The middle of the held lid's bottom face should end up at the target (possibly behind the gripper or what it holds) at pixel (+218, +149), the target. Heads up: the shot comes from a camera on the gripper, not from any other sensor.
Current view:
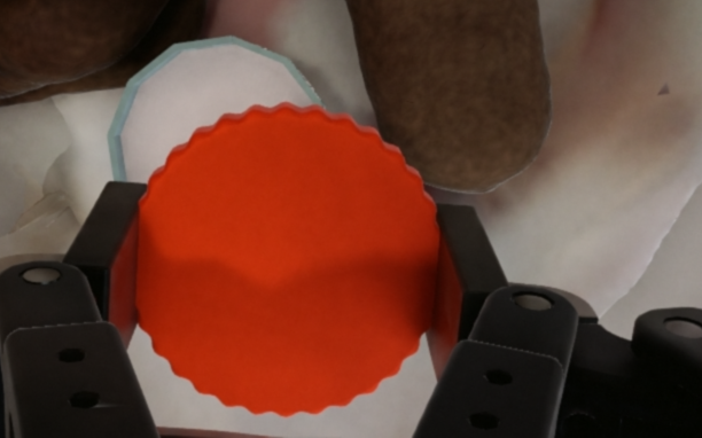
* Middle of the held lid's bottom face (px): (286, 254)
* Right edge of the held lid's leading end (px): (441, 253)
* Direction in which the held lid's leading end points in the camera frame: [-0.01, -0.19, 0.98]
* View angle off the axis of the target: 8.9°
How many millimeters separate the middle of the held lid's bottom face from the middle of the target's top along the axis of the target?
Hard to tell when looking along the axis: roughly 21 to 44 mm. A side view would settle it.
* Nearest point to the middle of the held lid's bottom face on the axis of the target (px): (185, 158)
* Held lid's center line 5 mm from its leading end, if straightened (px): (283, 259)
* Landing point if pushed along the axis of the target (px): (301, 228)
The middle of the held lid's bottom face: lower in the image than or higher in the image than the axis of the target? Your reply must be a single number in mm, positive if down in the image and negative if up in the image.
16.0
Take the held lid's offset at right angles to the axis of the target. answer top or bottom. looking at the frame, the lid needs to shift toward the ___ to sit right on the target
top
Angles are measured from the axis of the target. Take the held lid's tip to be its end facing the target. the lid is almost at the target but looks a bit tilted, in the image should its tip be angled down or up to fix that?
its tip should be angled down.
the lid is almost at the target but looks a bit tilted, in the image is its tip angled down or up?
its tip is angled up.
